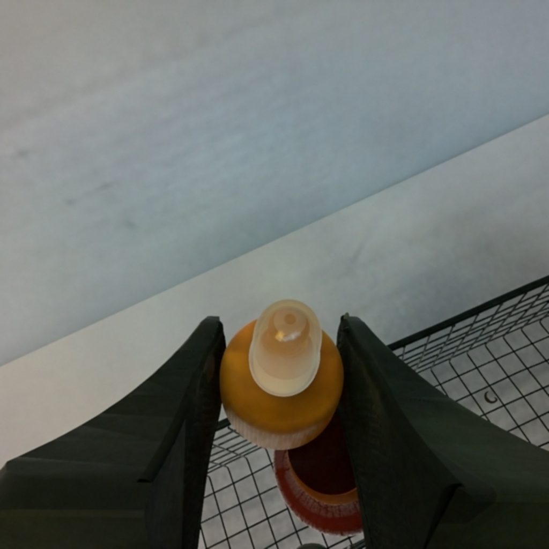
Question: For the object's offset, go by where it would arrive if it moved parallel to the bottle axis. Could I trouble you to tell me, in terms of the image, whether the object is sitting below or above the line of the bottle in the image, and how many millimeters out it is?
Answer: Above, 14.0 mm
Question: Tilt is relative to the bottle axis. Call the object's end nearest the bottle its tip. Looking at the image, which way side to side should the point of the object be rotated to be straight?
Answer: Right
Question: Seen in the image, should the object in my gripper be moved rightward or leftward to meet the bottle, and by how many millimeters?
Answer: Rightward, 12.3 mm
